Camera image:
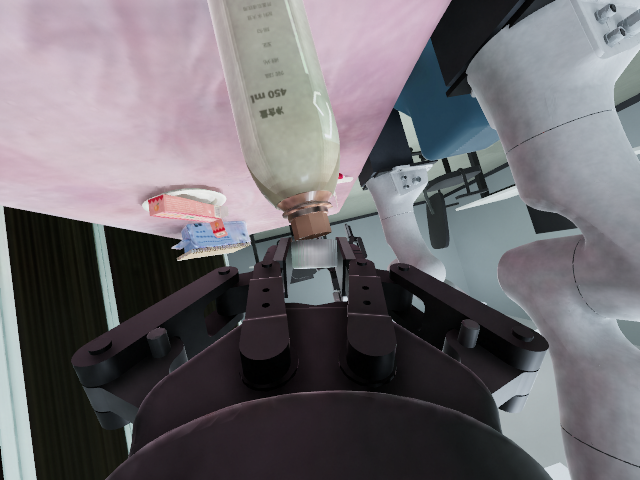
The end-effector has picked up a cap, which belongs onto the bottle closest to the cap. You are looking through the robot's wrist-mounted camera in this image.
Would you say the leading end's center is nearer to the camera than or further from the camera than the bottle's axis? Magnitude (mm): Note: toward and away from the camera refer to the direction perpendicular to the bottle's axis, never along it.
Can't tell exactly from this view: somewhere between 11.0 mm nearer and 12.0 mm further. I'd look again from closer, or from another side.

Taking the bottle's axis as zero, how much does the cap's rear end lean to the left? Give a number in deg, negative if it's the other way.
12

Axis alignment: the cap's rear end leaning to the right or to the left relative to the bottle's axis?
Left

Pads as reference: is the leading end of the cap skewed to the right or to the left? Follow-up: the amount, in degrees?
Left, 1°

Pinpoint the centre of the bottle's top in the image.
x=313, y=236

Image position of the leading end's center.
x=314, y=241

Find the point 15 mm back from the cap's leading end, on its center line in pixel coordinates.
x=315, y=265

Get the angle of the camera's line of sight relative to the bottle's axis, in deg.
84°

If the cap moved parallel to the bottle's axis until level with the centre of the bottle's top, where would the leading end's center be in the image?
x=313, y=236

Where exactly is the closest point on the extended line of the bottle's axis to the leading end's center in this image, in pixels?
x=314, y=241
